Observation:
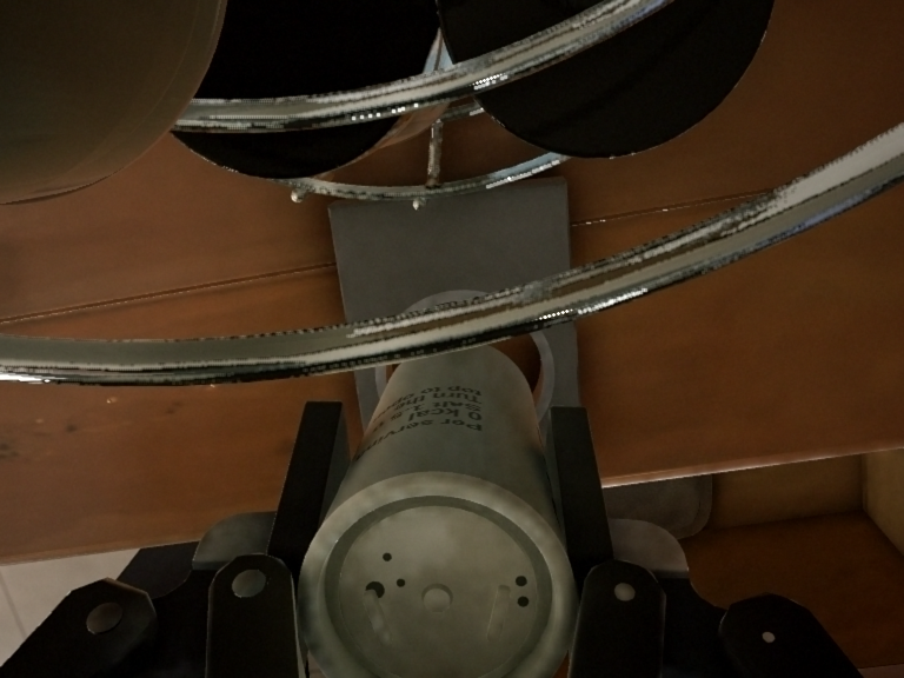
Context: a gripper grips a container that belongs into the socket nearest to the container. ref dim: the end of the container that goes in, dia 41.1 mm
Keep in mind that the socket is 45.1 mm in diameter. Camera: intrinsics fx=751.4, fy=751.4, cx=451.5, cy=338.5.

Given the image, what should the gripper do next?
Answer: Swing the container's back end 6° farther from the camera, pivoting on its leading end. Shift the container 5 mm closer to the camera. Then slide it straight in.
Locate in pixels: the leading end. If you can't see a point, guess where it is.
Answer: [458, 411]
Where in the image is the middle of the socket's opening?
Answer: [464, 376]
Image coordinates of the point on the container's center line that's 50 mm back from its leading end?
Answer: [451, 485]
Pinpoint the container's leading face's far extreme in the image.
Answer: [450, 481]
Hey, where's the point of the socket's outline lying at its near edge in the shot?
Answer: [473, 301]
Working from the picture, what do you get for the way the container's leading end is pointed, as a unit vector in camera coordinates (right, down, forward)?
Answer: [0.04, -0.21, 0.98]
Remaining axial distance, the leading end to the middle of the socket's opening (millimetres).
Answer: 14 mm
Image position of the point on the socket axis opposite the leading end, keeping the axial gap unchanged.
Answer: [462, 394]
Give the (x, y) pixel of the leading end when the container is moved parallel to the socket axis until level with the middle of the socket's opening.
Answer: [460, 392]
